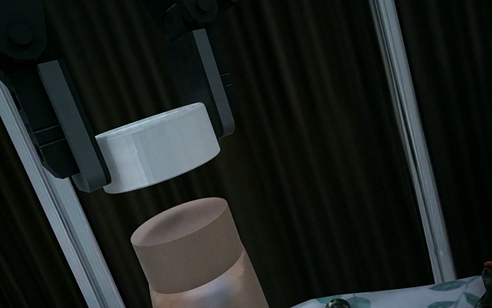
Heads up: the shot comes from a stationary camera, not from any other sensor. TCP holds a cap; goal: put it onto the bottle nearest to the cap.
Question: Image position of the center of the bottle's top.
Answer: (179, 219)
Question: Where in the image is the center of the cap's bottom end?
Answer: (164, 169)
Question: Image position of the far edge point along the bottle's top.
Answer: (175, 206)
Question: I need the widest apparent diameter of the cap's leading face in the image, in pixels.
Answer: 122 px
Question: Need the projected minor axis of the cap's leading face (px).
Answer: 20 px
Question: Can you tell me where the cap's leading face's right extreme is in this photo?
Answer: (219, 148)
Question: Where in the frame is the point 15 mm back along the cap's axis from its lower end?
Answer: (149, 128)
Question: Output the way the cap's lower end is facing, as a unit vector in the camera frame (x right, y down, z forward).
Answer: [0.30, 0.93, 0.20]
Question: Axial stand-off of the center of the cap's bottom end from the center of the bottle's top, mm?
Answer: 20.0 mm
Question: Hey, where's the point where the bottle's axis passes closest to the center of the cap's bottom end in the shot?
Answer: (160, 168)
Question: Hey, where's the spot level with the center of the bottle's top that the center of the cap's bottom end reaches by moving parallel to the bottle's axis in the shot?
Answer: (183, 220)
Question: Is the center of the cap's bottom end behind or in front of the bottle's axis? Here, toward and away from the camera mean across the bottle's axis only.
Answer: In front
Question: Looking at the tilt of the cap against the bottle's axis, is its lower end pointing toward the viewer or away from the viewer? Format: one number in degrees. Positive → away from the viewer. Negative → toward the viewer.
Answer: -0.4
